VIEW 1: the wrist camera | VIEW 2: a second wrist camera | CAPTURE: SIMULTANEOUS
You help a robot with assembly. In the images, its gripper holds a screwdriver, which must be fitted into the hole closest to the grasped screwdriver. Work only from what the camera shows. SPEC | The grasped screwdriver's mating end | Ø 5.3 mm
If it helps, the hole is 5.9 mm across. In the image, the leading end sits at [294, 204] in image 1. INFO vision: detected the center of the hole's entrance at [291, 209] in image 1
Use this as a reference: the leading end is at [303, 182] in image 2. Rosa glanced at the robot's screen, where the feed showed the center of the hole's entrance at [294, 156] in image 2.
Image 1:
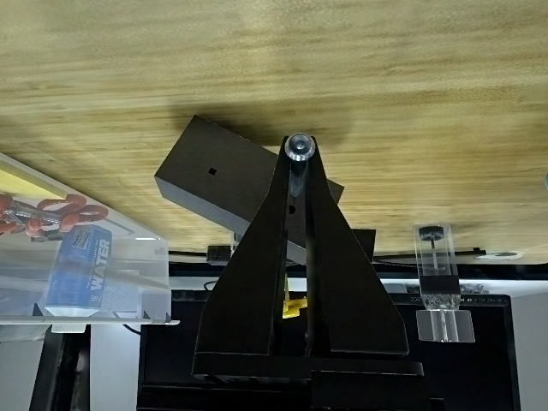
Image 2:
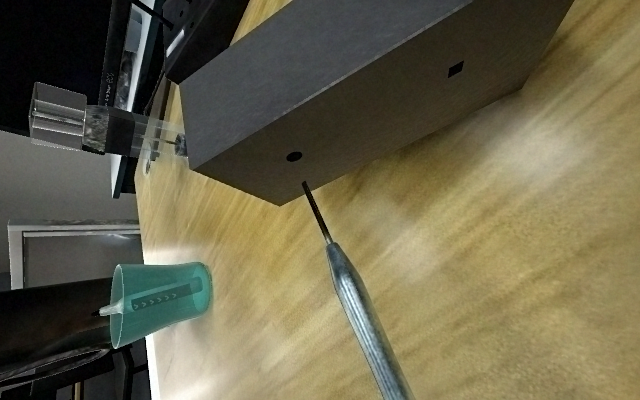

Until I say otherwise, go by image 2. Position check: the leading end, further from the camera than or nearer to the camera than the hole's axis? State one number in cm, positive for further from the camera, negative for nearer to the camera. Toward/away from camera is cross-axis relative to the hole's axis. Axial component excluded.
-0.05
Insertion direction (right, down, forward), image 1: [-0.16, 0.33, 0.93]
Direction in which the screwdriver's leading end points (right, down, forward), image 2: [-0.36, -0.76, 0.55]
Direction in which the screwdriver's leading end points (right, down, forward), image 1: [0.03, 0.23, 0.97]
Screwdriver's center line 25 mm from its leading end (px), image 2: [331, 245]
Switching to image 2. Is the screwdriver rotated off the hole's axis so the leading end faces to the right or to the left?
Left
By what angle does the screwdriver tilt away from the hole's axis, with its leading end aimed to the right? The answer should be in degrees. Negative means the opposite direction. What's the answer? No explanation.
-4.3
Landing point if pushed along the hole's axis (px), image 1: [290, 209]
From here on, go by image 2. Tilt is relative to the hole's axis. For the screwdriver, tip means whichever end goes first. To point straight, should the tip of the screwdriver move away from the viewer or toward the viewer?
toward
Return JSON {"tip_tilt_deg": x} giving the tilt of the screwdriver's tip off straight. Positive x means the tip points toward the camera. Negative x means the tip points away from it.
{"tip_tilt_deg": -12.1}
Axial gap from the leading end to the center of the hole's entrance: 1.12 cm
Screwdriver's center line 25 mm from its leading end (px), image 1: [295, 193]
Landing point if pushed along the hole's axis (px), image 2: [294, 155]
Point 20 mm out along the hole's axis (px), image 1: [298, 198]
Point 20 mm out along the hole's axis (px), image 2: [310, 206]
